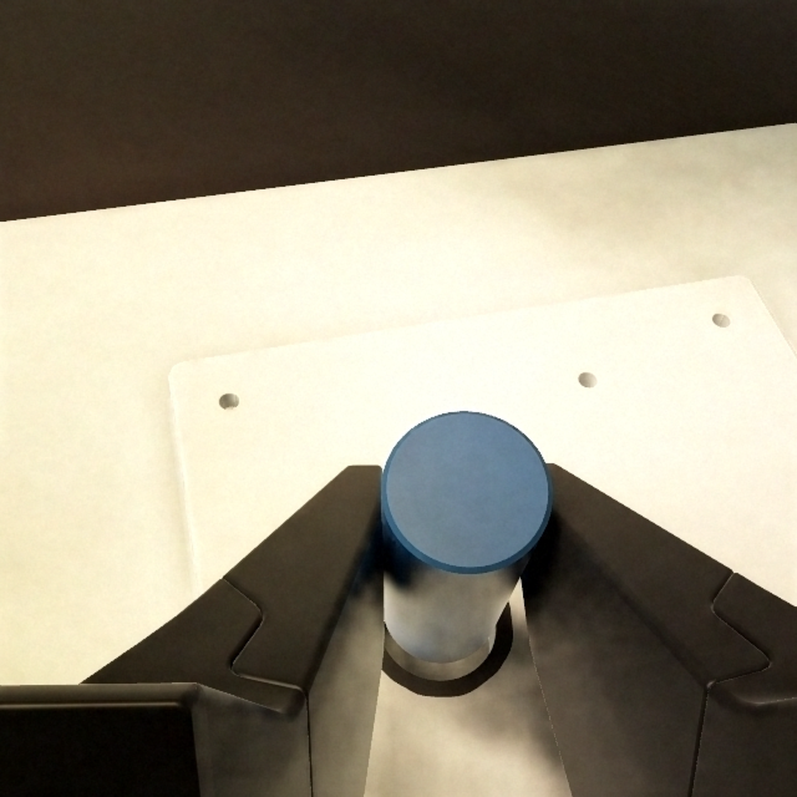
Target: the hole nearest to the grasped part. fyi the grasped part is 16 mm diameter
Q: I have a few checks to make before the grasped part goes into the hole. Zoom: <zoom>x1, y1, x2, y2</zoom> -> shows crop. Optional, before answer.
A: <zoom>260, 250, 710, 700</zoom>
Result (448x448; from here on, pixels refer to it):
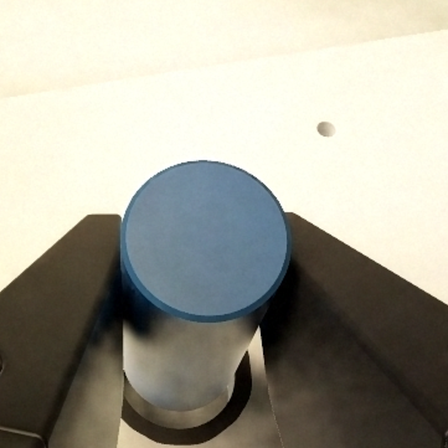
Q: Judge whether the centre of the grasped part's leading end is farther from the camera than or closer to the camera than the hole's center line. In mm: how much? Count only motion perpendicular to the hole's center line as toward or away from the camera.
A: 0.1 mm closer
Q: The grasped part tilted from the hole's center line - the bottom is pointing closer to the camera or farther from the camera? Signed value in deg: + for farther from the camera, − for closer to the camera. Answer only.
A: 11
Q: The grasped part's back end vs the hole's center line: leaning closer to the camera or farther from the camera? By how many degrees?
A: 11° closer
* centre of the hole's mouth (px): (176, 370)
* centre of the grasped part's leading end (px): (179, 353)
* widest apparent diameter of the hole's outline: 118 px
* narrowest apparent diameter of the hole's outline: 111 px
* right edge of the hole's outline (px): (234, 385)
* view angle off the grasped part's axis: 13°
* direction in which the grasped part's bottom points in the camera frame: [-0.01, 0.42, 0.91]
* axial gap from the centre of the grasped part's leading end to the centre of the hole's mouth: 6.5 mm
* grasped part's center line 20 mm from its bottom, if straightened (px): (194, 288)
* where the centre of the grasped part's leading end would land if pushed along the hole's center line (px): (174, 371)
